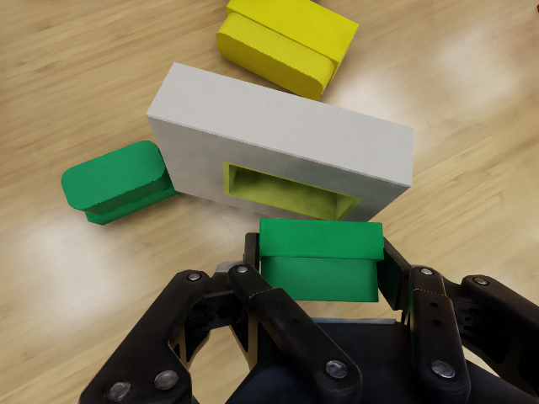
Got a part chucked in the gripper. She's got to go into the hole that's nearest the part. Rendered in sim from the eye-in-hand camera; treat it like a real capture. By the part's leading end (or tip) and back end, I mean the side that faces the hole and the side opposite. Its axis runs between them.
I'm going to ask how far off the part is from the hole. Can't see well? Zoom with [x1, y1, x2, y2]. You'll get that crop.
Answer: [180, 100, 480, 400]
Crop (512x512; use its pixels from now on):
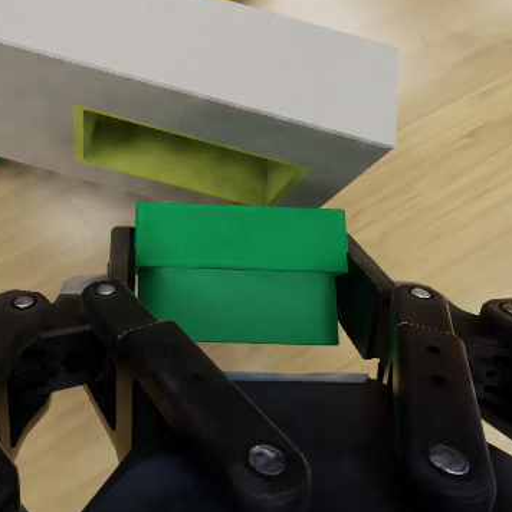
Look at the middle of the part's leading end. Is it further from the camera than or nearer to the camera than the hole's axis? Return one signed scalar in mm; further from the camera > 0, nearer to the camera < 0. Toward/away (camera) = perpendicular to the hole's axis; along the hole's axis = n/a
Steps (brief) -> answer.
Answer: Leading end at (231,215), hole at (182,163)
Gap along the axis ≈ 11.4 mm
Pushed straight in, it lands at (237,184)
Its miss has a component of 9.1 px further from the camera
Scale that way ≈ 1.34 px/mm
Offset = 9.1 / 1.34 = 6.8 mm
Answer: 6.8
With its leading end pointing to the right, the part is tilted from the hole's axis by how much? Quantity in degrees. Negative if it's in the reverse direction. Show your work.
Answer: Leading end at (231,215)
30 mm back along its center line: (233,310)
If it were straight, that would be at (215,306)
The difference has a component of 19.4 px to the right
At about 3.32 px/mm, that's 19.4 / 3.32 = 5.8 mm
Its back end leans asin(5.8 / 30) = 11° that way, so its leading end points to the left
Answer: -11
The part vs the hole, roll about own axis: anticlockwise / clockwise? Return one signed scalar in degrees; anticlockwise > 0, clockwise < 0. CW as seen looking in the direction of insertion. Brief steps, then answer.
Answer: Across its leading end, its midline runs from (135,211) to (326,219)
Matched to the hole, that would run from (136,210) to (324,220)
So it's rolled about 4° anticlockwise
Answer: 4
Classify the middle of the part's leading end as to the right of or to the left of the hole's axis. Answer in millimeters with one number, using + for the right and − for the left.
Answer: 19.3
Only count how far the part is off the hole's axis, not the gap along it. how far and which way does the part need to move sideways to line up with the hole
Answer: 19.3 mm left
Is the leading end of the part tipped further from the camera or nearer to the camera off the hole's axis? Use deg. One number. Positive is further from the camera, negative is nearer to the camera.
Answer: -10
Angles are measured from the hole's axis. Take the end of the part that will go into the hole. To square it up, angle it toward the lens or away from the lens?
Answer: Away from the lens
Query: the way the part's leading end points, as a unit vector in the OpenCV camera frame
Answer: [0.03, -0.96, 0.28]
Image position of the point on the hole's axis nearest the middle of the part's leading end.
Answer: (174,195)
